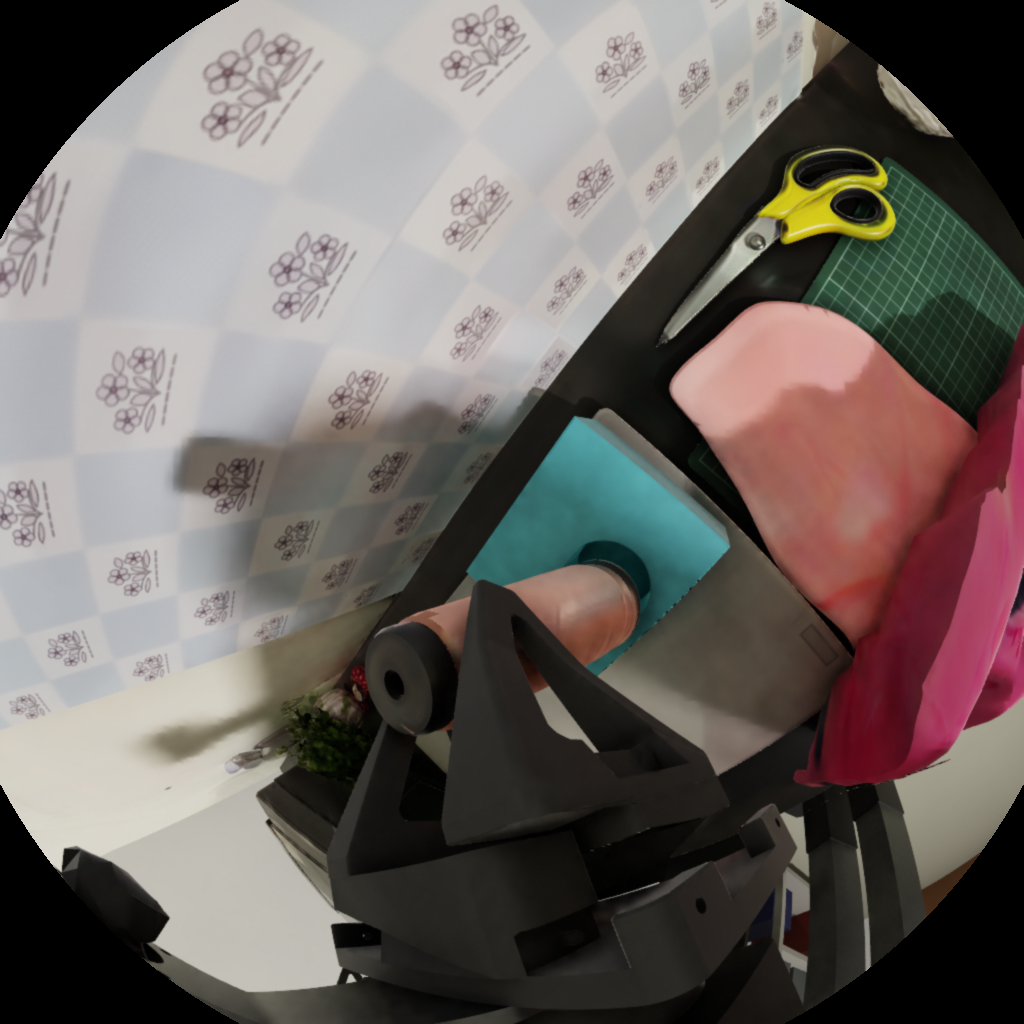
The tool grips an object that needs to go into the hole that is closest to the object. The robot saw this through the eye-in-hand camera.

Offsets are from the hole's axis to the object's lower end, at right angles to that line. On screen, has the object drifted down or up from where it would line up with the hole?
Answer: Down
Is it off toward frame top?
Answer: No
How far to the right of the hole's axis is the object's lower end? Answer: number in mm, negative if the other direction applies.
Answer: -0.8
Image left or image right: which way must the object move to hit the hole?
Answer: Image right
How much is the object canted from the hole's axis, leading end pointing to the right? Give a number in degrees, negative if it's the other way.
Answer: 11
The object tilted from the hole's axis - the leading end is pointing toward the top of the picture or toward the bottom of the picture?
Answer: Down
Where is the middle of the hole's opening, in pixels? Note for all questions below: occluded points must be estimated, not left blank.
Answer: (603, 586)
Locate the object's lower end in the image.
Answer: (597, 605)
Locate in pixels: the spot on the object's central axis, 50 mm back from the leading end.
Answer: (545, 628)
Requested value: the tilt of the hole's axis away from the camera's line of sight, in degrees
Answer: 25 deg
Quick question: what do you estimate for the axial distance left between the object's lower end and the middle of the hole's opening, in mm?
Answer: 6.5 mm
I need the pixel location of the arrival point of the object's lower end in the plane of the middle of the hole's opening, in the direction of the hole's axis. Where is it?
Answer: (601, 600)
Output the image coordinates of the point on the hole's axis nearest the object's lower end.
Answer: (600, 591)
